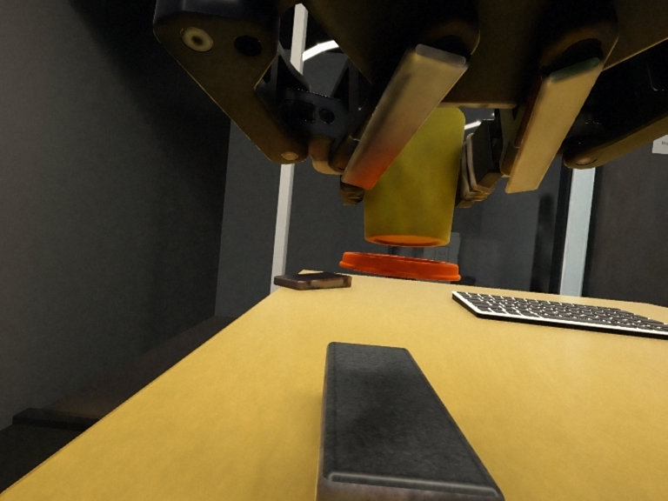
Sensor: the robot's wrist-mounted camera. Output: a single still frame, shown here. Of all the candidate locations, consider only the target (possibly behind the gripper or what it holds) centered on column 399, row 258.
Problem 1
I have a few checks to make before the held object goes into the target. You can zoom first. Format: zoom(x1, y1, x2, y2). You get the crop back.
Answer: zoom(320, 100, 540, 320)
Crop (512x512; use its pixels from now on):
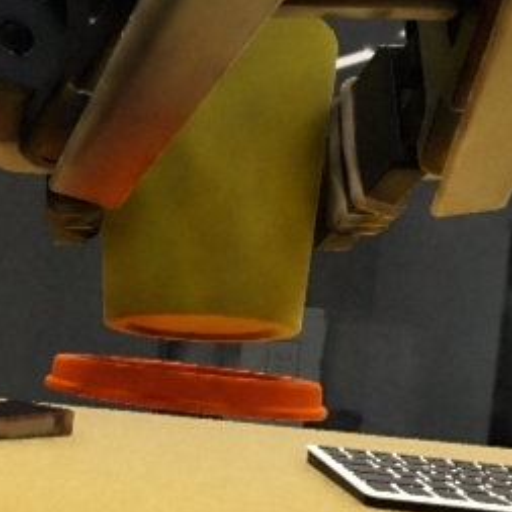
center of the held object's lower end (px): (199, 330)
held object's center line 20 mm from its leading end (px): (205, 226)
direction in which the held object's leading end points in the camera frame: [-0.08, 0.99, -0.11]
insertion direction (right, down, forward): [-0.09, 0.99, 0.03]
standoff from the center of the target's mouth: 8 mm
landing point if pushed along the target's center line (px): (195, 369)
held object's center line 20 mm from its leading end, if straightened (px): (210, 223)
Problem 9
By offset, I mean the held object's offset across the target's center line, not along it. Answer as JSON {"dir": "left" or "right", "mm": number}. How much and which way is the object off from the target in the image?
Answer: {"dir": "right", "mm": 2}
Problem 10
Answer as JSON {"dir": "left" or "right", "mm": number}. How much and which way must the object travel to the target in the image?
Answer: {"dir": "left", "mm": 2}
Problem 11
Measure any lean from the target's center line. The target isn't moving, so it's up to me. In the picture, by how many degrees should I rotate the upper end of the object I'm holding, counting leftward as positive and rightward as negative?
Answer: -3°
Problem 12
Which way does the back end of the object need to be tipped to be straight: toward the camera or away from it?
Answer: The back end needs to be tipped toward the camera.
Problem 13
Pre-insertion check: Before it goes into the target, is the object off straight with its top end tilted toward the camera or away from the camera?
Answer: Its top end is tilted 8° away from the camera.
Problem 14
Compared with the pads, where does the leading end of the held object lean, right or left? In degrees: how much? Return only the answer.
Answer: left, 3°
